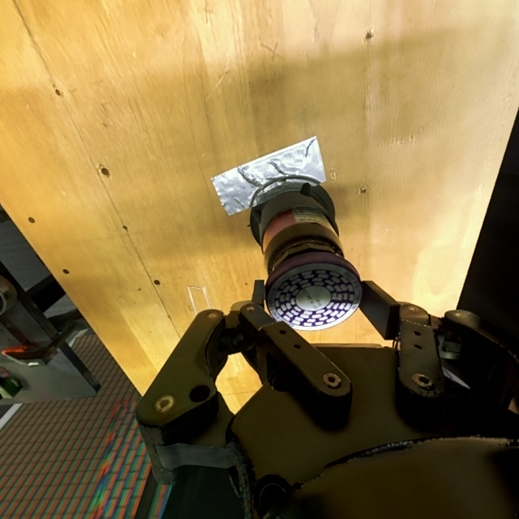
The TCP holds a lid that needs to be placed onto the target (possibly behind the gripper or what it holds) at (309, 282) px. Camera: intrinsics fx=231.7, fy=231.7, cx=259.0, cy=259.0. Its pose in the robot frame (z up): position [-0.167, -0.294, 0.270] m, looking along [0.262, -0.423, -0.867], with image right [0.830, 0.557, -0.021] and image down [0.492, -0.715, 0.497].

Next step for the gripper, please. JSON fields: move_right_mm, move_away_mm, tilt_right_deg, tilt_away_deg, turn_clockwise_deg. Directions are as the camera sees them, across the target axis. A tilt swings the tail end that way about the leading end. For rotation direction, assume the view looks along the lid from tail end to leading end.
{"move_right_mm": 0.7, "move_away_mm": 3.3, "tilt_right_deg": 1, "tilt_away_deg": -5, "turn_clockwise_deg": 0}

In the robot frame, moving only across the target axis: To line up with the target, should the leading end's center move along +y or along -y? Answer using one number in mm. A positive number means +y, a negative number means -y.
-1.5

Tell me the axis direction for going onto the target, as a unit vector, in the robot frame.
[0.00, 0.00, -1.00]

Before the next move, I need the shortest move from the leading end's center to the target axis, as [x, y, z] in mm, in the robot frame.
[3.0, -1.5, 0.0]
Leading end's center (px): (311, 291)
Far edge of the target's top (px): (317, 311)
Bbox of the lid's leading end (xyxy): [263, 251, 360, 322]
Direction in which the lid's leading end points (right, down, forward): [0.01, -0.57, 0.82]
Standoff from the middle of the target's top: 14.5 mm
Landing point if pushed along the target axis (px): (308, 279)
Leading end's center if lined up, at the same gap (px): (313, 294)
